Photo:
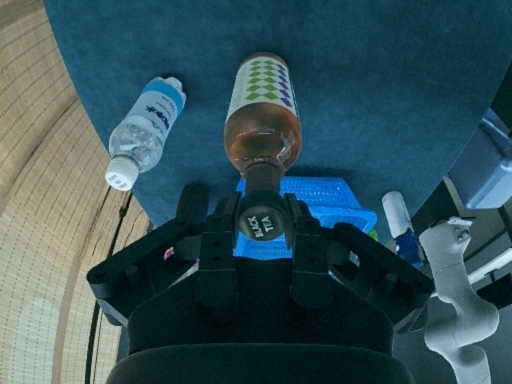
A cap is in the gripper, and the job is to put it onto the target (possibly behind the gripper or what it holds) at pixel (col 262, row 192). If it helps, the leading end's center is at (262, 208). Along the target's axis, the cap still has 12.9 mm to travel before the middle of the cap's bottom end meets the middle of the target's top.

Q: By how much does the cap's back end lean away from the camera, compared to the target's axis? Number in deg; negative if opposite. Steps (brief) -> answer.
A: Leading end at (262, 208)
10 mm back along its center line: (262, 218)
If it were straight, that would be at (262, 222)
The difference has a component of 3.0 px nearer to the camera
At about 0.83 px/mm, that's 3.0 / 0.83 = 3.6 mm
Its back end leans asin(3.6 / 10) = 21° that way, so its leading end points further from the camera
So: -21
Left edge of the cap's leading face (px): (239, 208)
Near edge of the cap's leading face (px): (263, 188)
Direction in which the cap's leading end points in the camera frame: [0.03, -0.53, 0.85]
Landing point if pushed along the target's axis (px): (262, 192)
